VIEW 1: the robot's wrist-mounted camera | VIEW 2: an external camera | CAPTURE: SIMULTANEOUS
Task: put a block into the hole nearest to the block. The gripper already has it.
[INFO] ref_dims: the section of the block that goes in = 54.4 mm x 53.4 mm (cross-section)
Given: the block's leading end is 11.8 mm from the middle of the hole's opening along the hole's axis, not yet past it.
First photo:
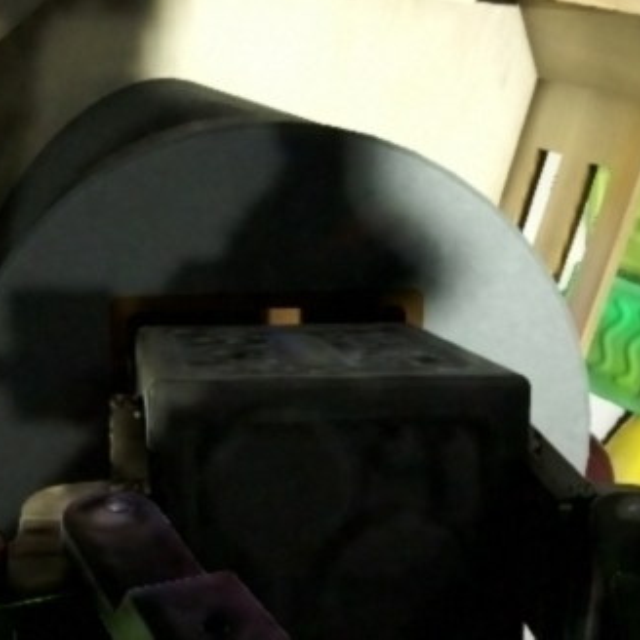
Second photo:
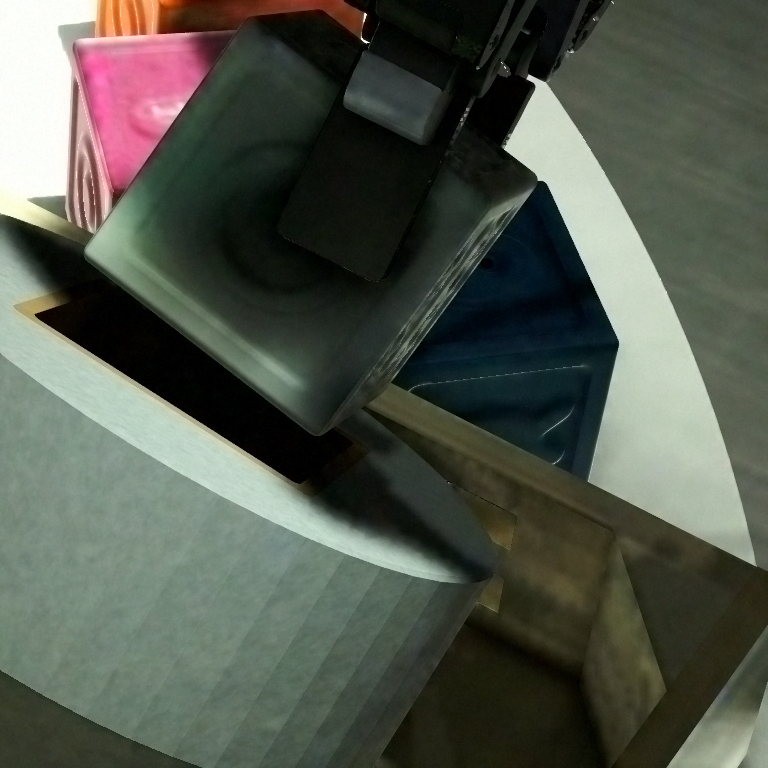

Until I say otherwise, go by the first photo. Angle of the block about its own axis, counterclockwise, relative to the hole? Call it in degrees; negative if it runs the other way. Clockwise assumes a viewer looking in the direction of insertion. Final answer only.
-1
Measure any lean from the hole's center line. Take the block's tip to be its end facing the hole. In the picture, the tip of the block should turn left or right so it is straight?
right
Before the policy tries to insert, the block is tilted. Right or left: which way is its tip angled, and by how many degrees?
Left, 4 degrees
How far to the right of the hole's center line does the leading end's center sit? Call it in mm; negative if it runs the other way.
+0.4
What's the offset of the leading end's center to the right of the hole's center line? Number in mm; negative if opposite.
+0.4
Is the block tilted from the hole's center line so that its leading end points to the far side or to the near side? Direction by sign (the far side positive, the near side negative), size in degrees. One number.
+4
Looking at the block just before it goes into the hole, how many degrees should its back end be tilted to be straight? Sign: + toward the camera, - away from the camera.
-4°
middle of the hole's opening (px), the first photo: [265, 443]
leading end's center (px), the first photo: [274, 461]
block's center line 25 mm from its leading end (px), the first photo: [299, 503]
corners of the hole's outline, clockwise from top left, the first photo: [125, 312], [406, 305], [400, 569], [134, 572]
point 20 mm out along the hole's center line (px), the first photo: [278, 481]
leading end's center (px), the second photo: [234, 330]
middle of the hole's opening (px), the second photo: [200, 381]
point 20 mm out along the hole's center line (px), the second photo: [254, 291]
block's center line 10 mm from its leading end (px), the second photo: [265, 287]
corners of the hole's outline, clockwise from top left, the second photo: [31, 314], [111, 288], [354, 442], [298, 485]
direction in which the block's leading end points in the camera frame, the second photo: [-0.58, 0.78, 0.24]
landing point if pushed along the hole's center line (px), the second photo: [202, 383]
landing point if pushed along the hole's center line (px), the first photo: [266, 440]
